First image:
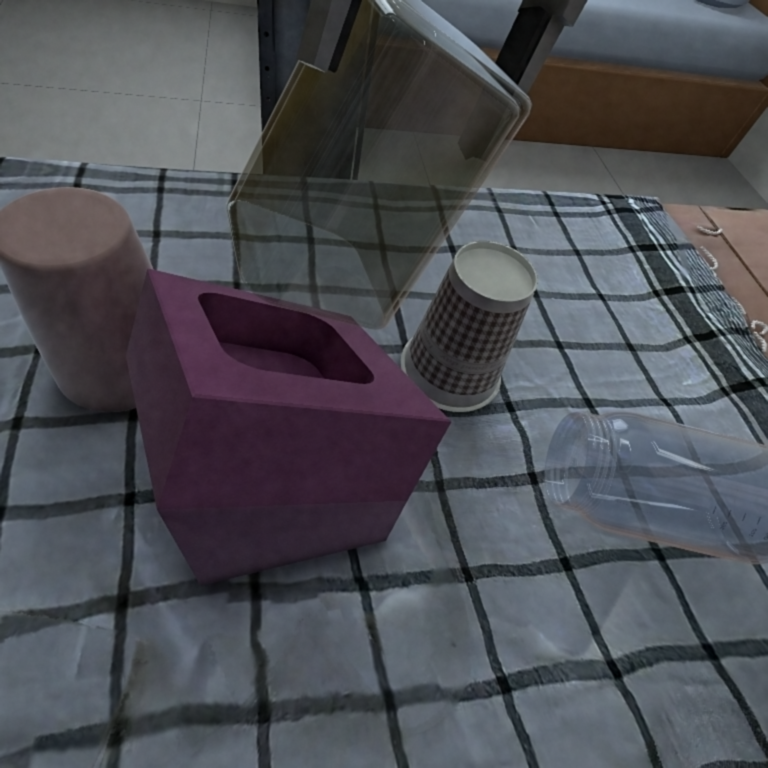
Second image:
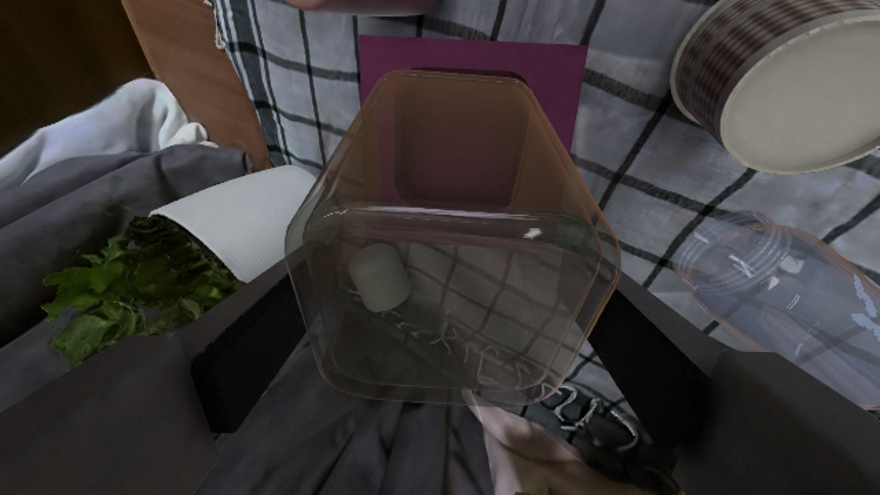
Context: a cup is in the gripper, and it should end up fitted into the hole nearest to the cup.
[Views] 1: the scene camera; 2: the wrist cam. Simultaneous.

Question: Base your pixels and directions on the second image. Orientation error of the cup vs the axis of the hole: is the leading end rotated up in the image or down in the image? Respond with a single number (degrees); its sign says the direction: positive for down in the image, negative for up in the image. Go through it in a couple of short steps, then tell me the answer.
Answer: Leading end at (449, 157)
50 mm back along its center line: (447, 221)
If it were straight, that would be at (450, 167)
The difference has a component of 55.8 px down in the image
At about 3.49 px/mm, that's 55.8 / 3.49 = 16.0 mm
Its tail end leans asin(16.0 / 50) = 19° that way, so its leading end points up in the image
Final answer: -19
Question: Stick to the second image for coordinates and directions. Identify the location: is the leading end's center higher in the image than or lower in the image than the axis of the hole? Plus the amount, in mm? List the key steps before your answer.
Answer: Leading end at (449, 157), hole at (460, 143)
Gap along the axis ≈ 35.5 mm
Pushed straight in, it lands at (449, 154)
Its miss has a component of 11.3 px down in the image
Scale that way ≈ 1.98 px/mm
Offset = 11.3 / 1.98 = 5.7 mm
Final answer: lower, 5.7 mm
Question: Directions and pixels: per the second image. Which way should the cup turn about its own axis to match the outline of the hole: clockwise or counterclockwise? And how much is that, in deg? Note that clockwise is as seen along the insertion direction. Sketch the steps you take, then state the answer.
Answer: Across its leading end, its midline runs from (374, 152) to (524, 163)
Matched to the hole, that would run from (374, 154) to (524, 161)
So it's rolled about 1° clockwise
Final answer: counterclockwise, 1°
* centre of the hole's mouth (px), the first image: (287, 336)
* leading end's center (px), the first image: (308, 264)
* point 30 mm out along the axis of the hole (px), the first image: (310, 274)
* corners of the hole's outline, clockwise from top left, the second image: (394, 65), (535, 72), (517, 211), (394, 204)
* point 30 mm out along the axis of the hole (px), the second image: (462, 143)
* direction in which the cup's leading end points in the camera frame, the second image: [0.03, -0.61, 0.79]
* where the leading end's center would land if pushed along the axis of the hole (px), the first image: (280, 340)
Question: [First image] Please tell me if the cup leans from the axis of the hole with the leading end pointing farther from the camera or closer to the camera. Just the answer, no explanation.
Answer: farther
